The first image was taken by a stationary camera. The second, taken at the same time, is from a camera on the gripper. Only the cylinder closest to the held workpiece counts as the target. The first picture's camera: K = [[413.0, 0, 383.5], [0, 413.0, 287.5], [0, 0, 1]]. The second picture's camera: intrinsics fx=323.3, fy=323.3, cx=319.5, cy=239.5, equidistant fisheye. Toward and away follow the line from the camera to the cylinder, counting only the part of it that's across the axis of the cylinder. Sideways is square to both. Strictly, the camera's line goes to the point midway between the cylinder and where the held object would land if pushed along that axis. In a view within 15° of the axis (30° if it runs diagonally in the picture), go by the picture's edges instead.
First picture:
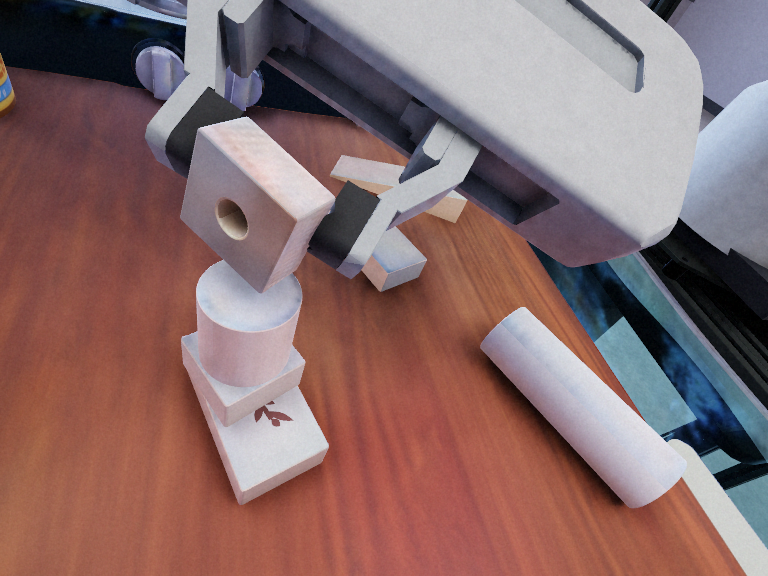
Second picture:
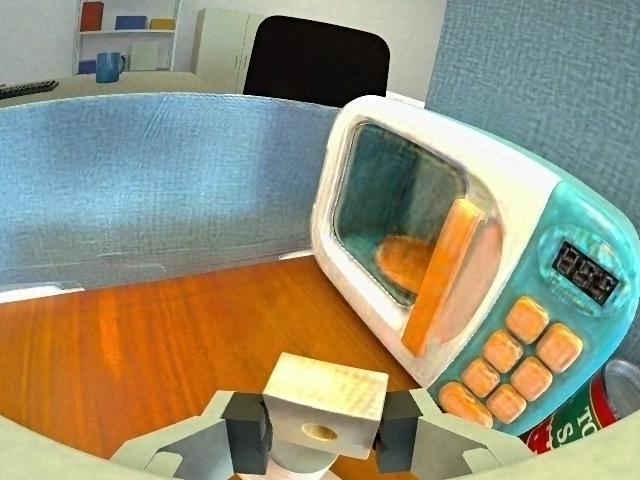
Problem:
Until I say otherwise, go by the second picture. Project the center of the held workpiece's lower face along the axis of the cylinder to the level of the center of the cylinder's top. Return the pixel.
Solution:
(317, 444)

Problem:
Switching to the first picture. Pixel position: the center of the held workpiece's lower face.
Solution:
(240, 245)

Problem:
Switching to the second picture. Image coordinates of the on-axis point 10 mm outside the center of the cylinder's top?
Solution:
(307, 425)

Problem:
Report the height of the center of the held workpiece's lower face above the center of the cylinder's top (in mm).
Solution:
12.5

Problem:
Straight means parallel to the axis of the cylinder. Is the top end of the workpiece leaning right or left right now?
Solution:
Left

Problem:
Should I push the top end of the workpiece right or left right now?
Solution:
Right

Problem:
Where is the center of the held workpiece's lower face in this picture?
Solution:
(325, 431)

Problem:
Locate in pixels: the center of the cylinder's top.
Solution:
(302, 436)

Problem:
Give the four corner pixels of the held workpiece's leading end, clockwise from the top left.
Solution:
(289, 402), (375, 421), (366, 460), (274, 438)

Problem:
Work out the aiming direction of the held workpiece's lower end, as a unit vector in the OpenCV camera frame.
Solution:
[0.00, 0.85, 0.53]

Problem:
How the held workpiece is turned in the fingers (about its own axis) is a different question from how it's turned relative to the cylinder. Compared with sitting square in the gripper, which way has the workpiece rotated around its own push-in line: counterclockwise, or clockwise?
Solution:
It has rotated clockwise, by 16.2 degrees.

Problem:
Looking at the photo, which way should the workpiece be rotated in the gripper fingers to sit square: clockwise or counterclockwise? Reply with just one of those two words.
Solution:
counterclockwise

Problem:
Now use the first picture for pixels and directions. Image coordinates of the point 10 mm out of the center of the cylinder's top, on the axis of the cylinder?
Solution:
(253, 266)

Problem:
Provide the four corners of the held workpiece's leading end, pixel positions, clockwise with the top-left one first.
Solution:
(178, 218), (222, 200), (296, 270), (260, 296)

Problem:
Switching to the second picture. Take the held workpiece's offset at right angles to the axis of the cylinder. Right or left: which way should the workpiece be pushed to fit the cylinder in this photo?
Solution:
It should be pushed to the left.

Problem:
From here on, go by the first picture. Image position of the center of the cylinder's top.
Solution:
(251, 290)

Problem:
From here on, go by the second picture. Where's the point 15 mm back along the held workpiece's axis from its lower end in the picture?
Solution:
(326, 410)

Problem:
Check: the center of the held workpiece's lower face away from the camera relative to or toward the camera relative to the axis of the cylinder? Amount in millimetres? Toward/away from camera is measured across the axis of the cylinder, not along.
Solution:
0.1 mm toward

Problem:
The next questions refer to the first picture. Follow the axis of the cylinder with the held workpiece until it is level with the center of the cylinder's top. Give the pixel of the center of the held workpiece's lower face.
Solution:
(238, 277)

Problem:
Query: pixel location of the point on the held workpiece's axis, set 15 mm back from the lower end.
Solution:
(254, 207)

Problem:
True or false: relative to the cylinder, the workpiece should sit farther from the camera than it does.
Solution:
False

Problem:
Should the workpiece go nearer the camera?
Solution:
Yes
